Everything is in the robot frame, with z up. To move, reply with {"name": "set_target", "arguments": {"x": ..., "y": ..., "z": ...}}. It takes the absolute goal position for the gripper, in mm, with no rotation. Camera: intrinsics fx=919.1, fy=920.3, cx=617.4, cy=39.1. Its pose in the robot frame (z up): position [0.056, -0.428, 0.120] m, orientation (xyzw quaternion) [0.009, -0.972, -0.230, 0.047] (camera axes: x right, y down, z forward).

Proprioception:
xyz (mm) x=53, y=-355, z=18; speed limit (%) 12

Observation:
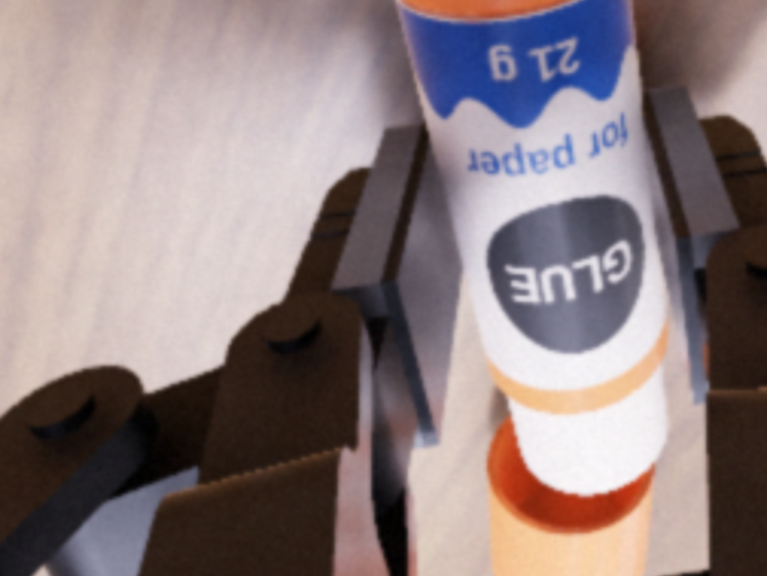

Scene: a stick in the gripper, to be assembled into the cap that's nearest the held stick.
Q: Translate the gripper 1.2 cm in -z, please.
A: {"name": "set_target", "arguments": {"x": 53, "y": -355, "z": 6}}
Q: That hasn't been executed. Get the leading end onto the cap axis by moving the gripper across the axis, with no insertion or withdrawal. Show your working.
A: Now at x=53, y=-355, z=18
Move by x=4, y=0, z=1
x: 53 + 4 = 57
y: -355 + 0 = -355
z: 18 + 1 = 19
So: {"name": "set_target", "arguments": {"x": 57, "y": -355, "z": 19}}
